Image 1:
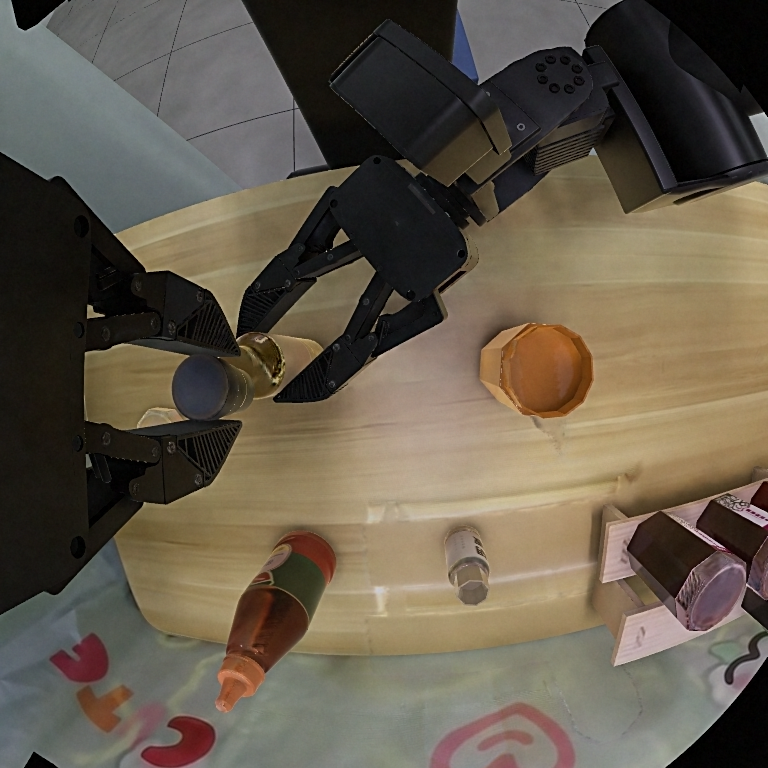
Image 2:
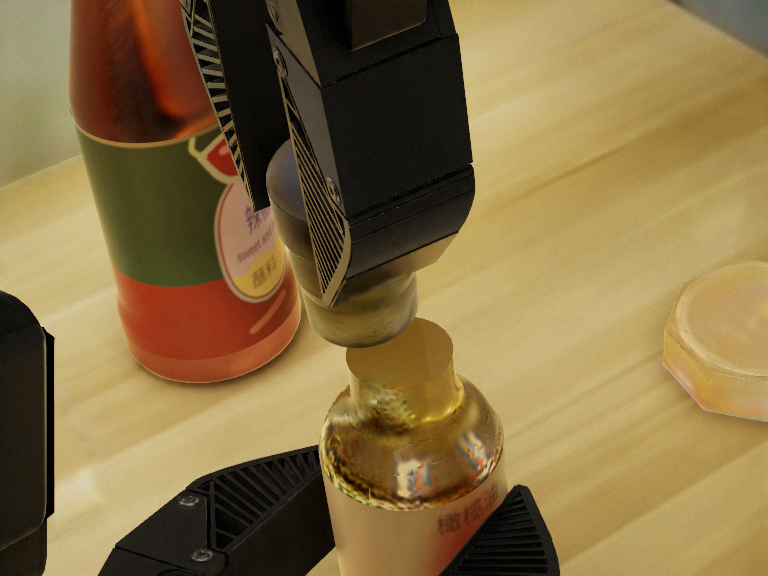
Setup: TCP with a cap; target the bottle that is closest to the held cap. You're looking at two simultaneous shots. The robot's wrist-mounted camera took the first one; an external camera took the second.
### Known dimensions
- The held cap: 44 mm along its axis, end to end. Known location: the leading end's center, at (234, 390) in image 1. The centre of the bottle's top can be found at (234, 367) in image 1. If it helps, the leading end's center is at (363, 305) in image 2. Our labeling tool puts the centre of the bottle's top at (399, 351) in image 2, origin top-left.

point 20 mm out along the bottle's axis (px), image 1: (218, 368)
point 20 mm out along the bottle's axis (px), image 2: (390, 284)
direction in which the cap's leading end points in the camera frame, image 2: [0.11, 0.67, 0.73]
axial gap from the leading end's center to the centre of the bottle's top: 5 mm
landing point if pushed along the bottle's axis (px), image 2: (365, 321)
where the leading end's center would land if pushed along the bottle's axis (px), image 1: (238, 390)
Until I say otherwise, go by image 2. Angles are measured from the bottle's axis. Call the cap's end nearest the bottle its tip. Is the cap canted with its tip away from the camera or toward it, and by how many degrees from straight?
Tip away from the camera, 7.6°
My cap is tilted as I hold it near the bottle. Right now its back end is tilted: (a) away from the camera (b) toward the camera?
b
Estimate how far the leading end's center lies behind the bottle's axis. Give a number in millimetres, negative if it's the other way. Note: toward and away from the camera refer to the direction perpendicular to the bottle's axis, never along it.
12
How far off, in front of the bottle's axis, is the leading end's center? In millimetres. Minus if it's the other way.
-12
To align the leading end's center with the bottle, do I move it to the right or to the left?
right
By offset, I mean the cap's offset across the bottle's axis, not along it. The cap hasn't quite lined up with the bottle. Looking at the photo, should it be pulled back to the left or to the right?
It should be pulled back to the right.
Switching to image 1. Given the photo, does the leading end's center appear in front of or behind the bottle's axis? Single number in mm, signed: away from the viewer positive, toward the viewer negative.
0
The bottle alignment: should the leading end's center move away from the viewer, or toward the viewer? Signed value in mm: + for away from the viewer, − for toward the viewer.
0
